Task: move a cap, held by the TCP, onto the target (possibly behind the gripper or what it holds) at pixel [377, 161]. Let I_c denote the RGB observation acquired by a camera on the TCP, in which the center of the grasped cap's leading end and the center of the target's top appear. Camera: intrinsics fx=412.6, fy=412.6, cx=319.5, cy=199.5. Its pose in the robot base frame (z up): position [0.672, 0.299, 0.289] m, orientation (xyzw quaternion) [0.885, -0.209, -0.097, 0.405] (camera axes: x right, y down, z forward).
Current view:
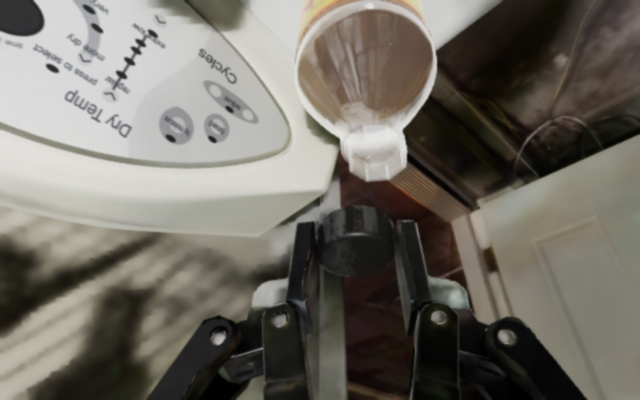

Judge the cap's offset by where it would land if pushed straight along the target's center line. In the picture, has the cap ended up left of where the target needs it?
Yes
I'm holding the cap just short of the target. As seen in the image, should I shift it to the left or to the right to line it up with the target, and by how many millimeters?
To the right, 11.5 mm
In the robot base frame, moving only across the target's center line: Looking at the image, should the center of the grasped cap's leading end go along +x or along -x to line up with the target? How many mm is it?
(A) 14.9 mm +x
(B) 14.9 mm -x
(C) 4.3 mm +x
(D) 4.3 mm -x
A
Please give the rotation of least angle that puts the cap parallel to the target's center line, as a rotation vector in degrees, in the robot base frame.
[1, 0, 0]
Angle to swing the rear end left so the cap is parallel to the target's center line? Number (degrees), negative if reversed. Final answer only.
-0.6
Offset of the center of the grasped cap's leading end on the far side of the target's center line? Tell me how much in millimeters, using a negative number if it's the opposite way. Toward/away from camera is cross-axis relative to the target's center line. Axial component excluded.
12.9
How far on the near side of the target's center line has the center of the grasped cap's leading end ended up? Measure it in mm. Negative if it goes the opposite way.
-12.9
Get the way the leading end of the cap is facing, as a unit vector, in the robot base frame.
[0.01, -0.01, -1.00]
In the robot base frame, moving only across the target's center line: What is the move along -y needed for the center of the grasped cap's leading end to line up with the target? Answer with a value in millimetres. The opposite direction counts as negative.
-8.7
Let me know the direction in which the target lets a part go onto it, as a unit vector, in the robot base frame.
[0.00, 0.00, -1.00]
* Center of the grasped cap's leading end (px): (355, 229)
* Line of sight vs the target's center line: 44.5 degrees
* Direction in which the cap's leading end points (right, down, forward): [0.01, -0.75, 0.66]
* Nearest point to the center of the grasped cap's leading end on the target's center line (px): (383, 206)
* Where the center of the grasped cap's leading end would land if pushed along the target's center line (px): (352, 185)
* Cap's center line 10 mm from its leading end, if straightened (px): (356, 250)
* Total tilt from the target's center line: 0.8 degrees
